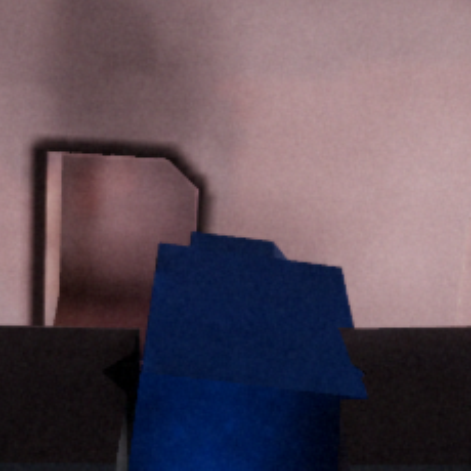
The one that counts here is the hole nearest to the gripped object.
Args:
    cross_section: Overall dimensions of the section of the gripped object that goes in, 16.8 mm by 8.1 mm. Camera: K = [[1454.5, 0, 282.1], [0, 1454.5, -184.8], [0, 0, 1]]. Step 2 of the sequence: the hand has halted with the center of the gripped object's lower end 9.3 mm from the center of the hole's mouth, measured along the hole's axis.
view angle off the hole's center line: 34 degrees
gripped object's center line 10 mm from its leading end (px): (230, 425)
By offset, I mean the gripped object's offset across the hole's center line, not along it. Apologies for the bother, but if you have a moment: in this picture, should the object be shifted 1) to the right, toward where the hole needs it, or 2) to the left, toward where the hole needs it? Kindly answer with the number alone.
2
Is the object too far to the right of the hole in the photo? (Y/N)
Y
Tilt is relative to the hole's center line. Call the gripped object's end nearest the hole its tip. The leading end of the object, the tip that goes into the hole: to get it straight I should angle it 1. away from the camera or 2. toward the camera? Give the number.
2
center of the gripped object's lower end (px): (231, 351)
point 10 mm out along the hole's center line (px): (106, 357)
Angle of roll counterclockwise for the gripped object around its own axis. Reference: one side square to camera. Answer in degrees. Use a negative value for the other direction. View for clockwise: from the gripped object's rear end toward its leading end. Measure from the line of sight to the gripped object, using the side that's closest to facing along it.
-6
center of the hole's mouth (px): (118, 274)
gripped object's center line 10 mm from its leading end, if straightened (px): (229, 450)
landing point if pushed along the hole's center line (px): (232, 275)
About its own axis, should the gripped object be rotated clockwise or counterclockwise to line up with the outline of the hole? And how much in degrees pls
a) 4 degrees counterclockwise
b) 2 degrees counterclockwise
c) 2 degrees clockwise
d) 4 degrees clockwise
a
